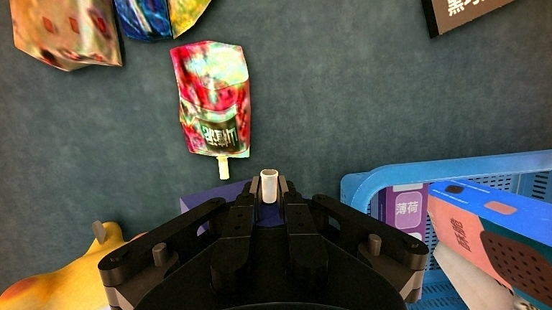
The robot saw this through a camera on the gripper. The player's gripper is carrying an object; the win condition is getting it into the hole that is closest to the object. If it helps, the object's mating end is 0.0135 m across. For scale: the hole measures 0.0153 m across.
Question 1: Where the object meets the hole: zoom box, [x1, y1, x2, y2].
[200, 160, 300, 260]
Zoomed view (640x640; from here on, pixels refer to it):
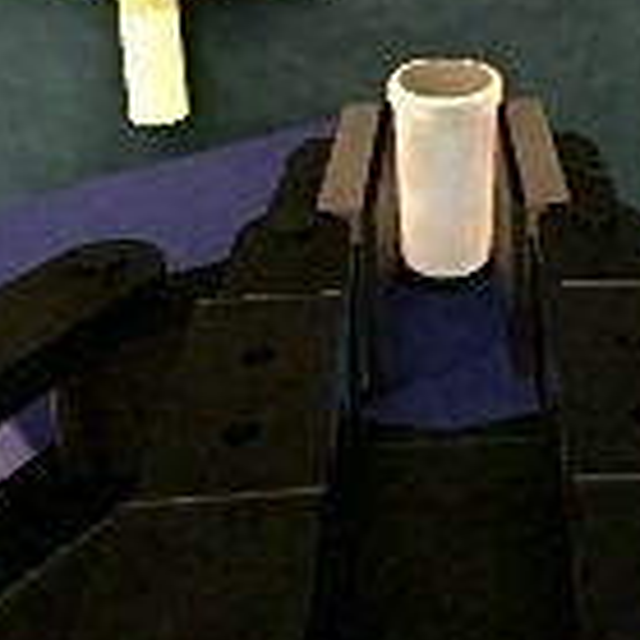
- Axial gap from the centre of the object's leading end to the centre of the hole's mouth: 0.0047 m
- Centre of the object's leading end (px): (446, 253)
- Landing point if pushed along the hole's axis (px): (446, 284)
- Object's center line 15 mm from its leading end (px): (445, 161)
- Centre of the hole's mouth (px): (443, 267)
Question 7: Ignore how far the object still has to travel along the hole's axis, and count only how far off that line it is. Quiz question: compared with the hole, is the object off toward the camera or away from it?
Toward it
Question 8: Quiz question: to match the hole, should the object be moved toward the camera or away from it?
Away from it
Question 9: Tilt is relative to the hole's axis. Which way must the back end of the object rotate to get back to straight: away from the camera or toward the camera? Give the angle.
Away from the camera, 8°
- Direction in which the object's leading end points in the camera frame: [-0.01, 0.95, 0.32]
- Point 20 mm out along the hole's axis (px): (440, 140)
